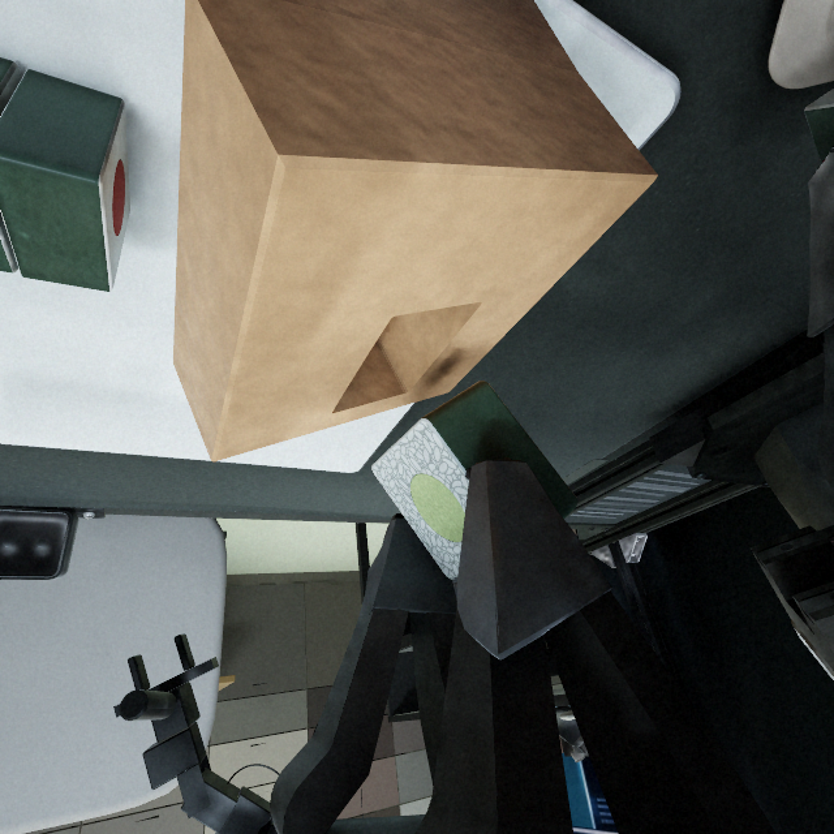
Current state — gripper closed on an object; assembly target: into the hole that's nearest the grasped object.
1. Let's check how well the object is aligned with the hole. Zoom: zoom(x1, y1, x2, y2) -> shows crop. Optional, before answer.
zoom(260, 250, 560, 550)
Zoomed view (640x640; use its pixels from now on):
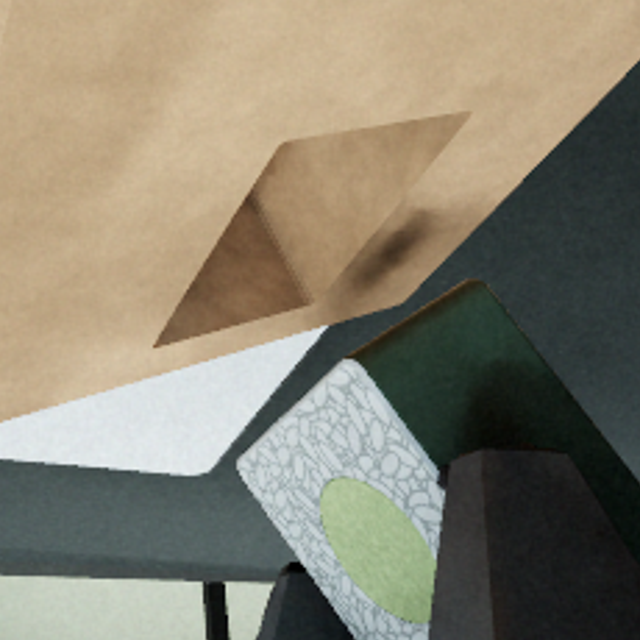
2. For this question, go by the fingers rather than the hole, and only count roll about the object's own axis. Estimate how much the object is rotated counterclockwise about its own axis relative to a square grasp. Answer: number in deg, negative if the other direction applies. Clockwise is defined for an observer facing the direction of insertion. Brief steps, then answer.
Across its leading end, its midline runs from x=281, y=415 to x=404, y=335
Square in the fingers, that would run from x=283, y=413 to x=402, y=337
So it's rolled about 4° counterclockwise
=> 4
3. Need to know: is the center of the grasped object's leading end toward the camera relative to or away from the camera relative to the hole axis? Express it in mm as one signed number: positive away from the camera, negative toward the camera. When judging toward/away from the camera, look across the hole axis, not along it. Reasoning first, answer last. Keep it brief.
Leading end at x=345, y=373, hole at x=300, y=239
Gap along the axis ≈ 13.2 mm
Pushed straight in, it lands at x=296, y=279
Its miss has a component of 33.4 px away from the camera
Scale that way ≈ 2.94 px/mm
Offset = 33.4 / 2.94 = 11.4 mm
=> 11.4
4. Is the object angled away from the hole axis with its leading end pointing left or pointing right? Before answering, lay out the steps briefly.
Leading end at x=345, y=373
10 mm back along its center line: x=395, y=442
If it were straight, that would be at x=384, y=448
The difference has a component of 12.3 px right
At about 8.59 px/mm, that's 12.3 / 8.59 = 1.4 mm
Its back end leans asin(1.4 / 10) = 8° that way, so its leading end points left
=> left
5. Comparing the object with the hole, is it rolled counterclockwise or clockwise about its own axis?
counterclockwise
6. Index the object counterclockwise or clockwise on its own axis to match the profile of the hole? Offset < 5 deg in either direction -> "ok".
ok
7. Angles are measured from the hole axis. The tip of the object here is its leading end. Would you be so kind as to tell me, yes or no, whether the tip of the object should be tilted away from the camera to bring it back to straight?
Yes
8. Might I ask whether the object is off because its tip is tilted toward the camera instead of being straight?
Yes
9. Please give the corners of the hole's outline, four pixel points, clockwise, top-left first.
x=278, y=142, x=478, y=108, x=315, y=303, x=149, y=349
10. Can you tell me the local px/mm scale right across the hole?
9.1
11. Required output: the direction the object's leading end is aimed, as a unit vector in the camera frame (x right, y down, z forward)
[-0.58, -0.81, 0.10]
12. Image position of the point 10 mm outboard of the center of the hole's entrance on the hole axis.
x=341, y=316
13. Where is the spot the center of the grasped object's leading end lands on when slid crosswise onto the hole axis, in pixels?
x=355, y=341
